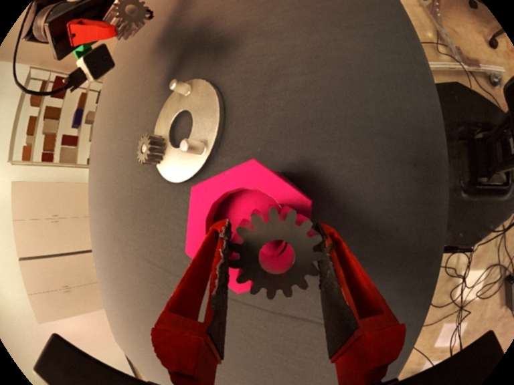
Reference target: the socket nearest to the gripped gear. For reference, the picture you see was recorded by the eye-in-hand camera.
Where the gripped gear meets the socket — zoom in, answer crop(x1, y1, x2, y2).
crop(170, 140, 380, 350)
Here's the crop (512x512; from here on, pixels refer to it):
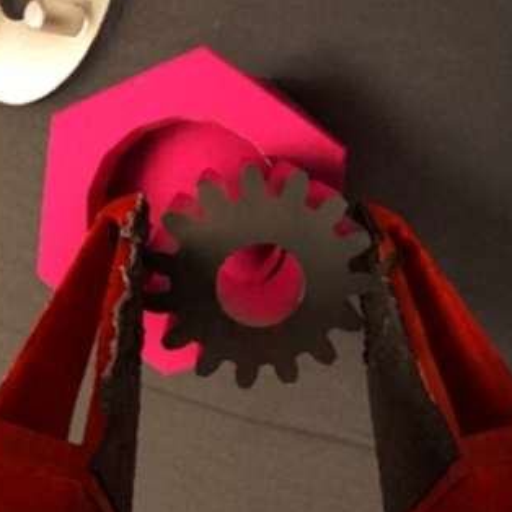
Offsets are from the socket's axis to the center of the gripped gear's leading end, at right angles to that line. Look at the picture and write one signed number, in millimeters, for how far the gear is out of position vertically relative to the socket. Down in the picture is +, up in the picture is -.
+7 mm
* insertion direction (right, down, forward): [0.08, 0.05, 1.00]
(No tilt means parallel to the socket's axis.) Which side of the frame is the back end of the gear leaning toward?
Right
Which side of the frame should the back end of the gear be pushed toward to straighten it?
Left
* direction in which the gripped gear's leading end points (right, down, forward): [0.02, 0.01, 1.00]
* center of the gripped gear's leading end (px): [252, 251]
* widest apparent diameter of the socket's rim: 202 px
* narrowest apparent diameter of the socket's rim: 197 px
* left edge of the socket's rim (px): [85, 215]
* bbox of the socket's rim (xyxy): [86, 116, 287, 315]
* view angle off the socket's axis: 11°
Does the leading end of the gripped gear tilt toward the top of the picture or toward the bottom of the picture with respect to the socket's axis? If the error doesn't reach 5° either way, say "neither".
neither
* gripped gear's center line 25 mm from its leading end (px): [260, 284]
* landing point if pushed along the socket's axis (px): [252, 249]
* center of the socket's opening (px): [183, 218]
